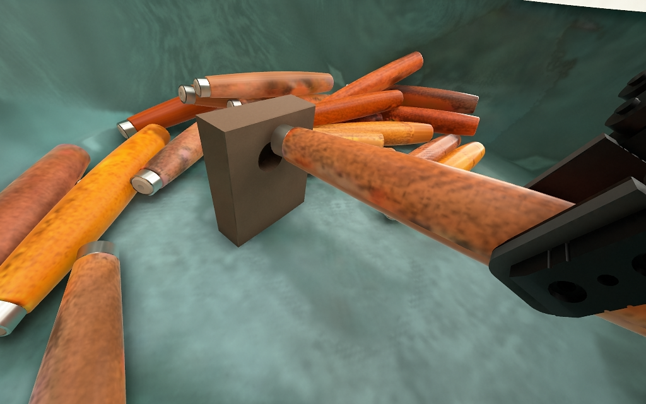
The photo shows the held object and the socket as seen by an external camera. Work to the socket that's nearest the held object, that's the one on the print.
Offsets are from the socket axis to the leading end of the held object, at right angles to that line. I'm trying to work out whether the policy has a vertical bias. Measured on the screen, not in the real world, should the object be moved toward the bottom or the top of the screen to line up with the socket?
Bottom
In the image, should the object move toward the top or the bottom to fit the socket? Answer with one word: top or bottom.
bottom
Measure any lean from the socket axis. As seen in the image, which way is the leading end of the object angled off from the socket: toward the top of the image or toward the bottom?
bottom
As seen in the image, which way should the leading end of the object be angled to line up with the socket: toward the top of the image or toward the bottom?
top
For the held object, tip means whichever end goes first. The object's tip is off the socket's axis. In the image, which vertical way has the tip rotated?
Down
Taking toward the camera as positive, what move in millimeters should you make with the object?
-2 mm
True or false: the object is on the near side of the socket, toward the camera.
True
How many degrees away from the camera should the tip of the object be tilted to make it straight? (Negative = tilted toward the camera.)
-4°
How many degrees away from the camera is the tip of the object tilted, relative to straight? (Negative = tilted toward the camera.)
4°
